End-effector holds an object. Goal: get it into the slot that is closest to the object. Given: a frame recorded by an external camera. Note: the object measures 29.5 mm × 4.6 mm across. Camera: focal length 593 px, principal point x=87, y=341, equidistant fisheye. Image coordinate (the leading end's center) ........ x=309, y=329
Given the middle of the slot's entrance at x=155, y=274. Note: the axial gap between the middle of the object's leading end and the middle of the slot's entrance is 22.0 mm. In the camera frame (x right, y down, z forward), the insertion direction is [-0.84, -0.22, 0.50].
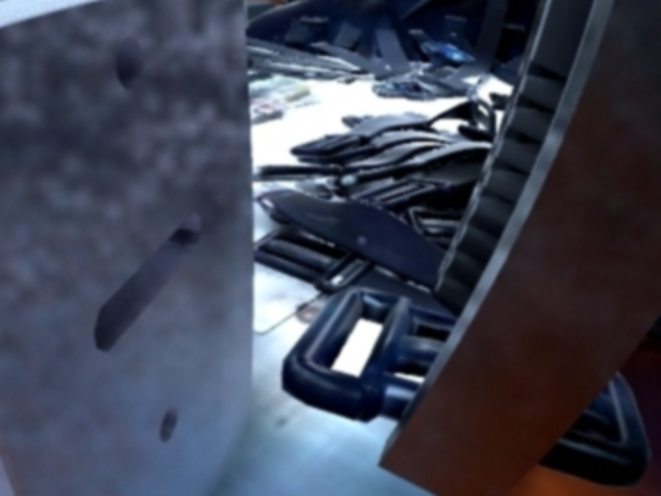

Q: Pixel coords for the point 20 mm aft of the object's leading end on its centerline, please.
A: x=464, y=373
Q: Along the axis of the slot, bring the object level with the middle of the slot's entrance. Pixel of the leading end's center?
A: x=152, y=295
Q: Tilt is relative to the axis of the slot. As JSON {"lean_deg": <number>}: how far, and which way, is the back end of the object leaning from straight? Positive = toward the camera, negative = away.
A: {"lean_deg": 2}
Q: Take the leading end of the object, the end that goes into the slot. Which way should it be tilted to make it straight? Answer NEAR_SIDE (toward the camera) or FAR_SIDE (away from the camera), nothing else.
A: NEAR_SIDE
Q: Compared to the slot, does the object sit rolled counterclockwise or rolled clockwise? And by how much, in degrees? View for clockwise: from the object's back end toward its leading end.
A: 11 degrees clockwise
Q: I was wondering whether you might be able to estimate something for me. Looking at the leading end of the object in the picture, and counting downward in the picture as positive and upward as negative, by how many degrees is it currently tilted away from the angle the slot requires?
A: -2°
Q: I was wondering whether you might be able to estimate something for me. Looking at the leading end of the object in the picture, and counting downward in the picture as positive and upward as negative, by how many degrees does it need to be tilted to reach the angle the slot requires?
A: +2°
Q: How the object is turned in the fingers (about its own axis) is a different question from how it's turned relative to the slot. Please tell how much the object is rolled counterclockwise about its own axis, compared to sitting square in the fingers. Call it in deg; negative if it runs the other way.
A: -12
